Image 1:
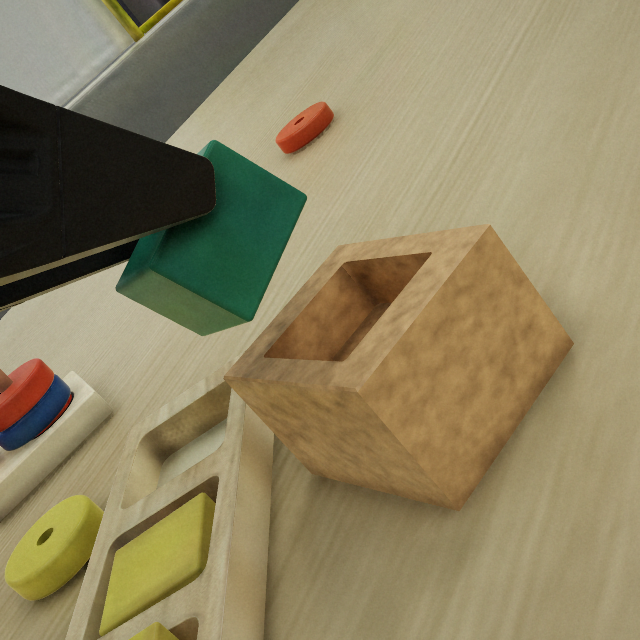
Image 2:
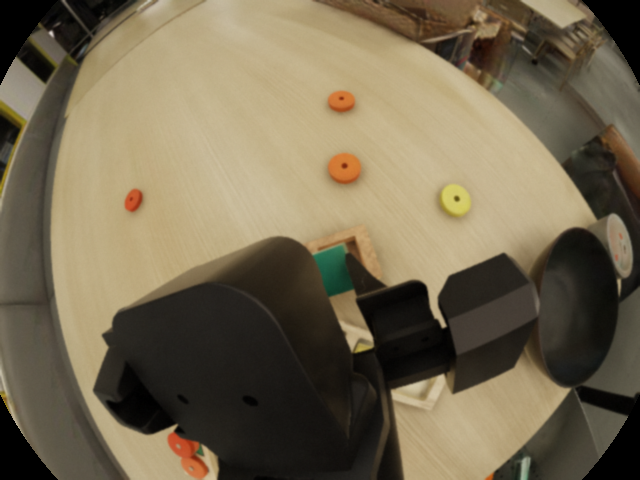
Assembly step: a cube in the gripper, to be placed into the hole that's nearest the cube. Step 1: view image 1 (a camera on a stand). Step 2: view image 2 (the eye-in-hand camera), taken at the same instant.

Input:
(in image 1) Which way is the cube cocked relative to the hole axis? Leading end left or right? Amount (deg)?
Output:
20° right
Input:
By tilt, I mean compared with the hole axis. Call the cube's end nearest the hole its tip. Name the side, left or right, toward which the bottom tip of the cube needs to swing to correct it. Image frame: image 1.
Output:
left
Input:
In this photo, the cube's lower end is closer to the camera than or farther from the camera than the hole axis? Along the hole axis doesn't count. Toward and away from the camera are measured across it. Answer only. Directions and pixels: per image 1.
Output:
farther
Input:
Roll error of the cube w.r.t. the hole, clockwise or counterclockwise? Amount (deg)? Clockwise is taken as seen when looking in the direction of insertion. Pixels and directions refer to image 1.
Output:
0°
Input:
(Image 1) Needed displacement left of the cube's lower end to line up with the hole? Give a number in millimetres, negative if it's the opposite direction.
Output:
-10.5
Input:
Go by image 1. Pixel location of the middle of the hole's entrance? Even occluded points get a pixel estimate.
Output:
(344, 306)
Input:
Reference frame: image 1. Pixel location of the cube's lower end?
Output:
(254, 270)
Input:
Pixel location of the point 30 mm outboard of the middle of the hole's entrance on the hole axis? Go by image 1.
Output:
(264, 209)
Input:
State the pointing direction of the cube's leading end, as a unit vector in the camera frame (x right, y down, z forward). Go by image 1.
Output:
[0.83, 0.46, 0.33]
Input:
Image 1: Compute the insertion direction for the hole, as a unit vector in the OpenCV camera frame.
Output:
[0.60, 0.71, 0.37]
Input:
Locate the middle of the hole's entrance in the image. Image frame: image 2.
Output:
(341, 259)
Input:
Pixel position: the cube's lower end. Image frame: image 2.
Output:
(331, 267)
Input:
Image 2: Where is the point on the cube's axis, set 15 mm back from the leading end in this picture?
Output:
(328, 271)
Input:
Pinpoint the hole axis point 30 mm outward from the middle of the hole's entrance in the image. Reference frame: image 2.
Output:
(340, 252)
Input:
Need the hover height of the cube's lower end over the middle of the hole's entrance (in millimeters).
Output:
18.8
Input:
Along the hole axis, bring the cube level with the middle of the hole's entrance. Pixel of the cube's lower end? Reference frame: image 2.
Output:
(333, 271)
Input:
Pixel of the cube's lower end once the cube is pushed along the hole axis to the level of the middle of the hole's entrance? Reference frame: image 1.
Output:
(303, 327)
